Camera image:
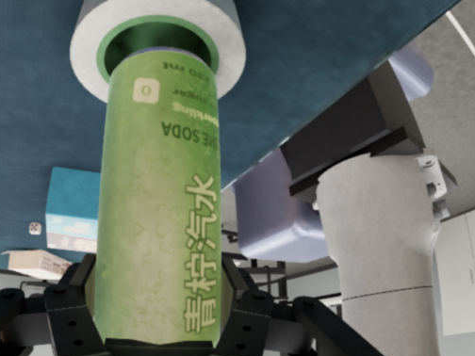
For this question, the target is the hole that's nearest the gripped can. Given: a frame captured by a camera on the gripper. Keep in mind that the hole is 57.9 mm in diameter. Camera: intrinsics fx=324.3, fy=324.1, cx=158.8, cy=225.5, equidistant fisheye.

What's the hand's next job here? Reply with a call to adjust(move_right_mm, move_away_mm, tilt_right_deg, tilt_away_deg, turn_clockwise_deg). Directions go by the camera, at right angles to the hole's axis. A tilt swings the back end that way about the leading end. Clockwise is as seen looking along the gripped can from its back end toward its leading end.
adjust(-3.2, -3.5, 0, -9, 0)
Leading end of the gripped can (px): (163, 74)
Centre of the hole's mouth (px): (157, 63)
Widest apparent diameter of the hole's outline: 107 px
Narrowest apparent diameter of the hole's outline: 75 px
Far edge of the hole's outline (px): (157, 97)
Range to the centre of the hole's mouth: 18.2 cm
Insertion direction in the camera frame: [0.02, -0.95, 0.31]
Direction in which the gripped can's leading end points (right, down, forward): [0.02, -0.99, 0.16]
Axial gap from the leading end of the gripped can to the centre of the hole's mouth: 5.2 mm
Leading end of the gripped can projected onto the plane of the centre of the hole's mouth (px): (163, 68)
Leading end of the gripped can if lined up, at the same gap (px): (157, 70)
